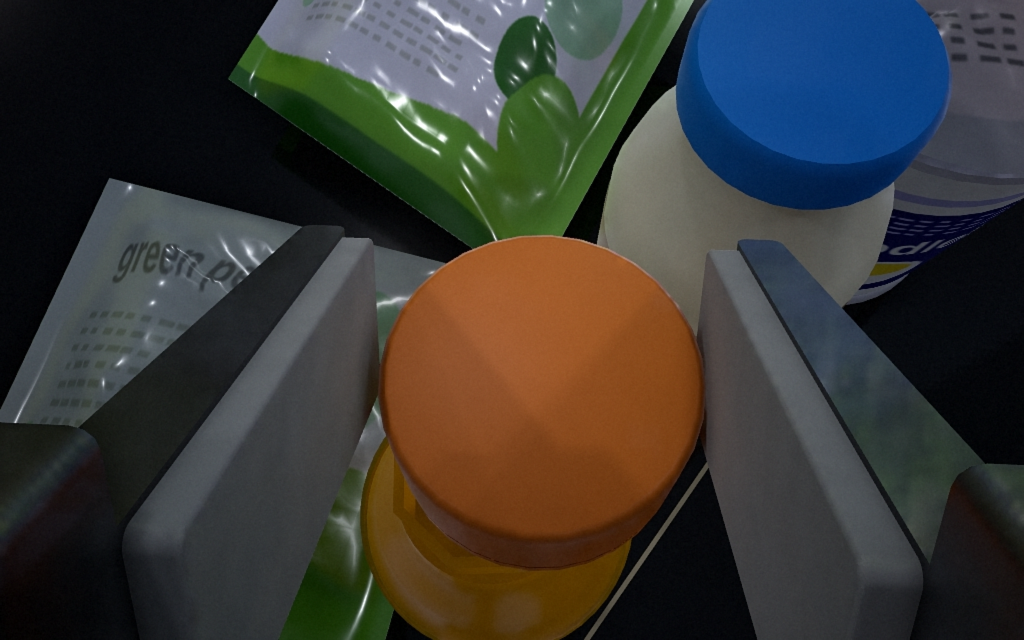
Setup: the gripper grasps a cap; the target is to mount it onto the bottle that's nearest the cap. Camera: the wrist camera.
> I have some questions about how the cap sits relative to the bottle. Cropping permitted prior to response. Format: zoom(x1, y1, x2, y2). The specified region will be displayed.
zoom(250, 140, 750, 640)
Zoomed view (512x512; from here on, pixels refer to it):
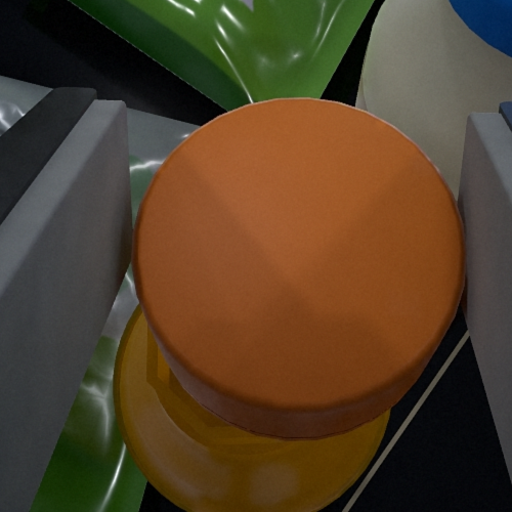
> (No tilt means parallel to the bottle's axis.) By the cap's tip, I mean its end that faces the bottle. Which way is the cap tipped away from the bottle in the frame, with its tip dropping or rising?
dropping
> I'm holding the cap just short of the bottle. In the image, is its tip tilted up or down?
Down
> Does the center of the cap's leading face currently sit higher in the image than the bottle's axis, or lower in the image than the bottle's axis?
Higher
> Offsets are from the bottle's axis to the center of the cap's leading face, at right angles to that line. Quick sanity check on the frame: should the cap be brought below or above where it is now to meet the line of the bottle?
Below
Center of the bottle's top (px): (243, 337)
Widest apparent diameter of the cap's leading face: 288 px
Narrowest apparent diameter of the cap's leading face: 276 px
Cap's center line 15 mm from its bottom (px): (298, 249)
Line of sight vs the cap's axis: 17°
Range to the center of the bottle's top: 11.6 cm
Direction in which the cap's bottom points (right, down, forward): [0.02, 0.40, 0.92]
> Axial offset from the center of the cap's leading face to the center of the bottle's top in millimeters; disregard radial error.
Can't tell exactly when looking along the axis: probably 7 to 20 mm. A look from the side would help.
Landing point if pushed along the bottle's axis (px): (293, 322)
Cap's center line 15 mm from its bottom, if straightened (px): (298, 258)
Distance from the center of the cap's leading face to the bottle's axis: 7 mm
